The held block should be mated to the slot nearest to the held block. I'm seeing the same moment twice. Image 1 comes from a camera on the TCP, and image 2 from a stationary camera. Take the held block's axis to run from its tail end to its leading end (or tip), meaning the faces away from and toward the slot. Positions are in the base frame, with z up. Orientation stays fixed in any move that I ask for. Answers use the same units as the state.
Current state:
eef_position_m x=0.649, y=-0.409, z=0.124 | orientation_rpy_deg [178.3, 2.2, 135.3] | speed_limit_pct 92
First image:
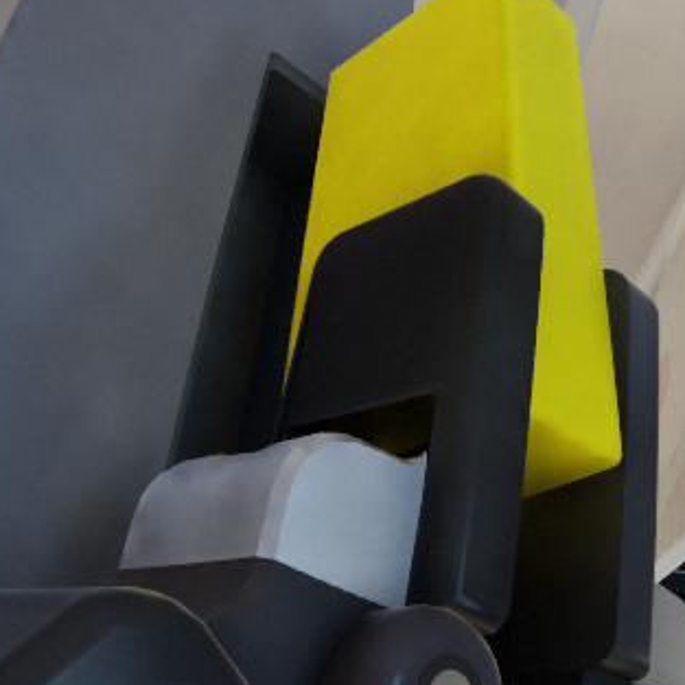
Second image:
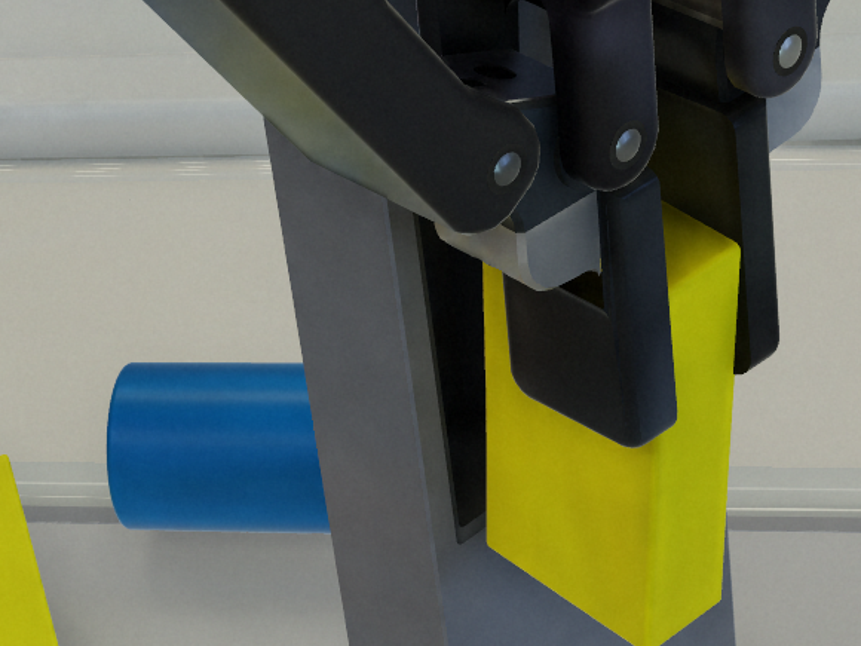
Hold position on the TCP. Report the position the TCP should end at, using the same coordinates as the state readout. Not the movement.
x=0.649, y=-0.409, z=0.124
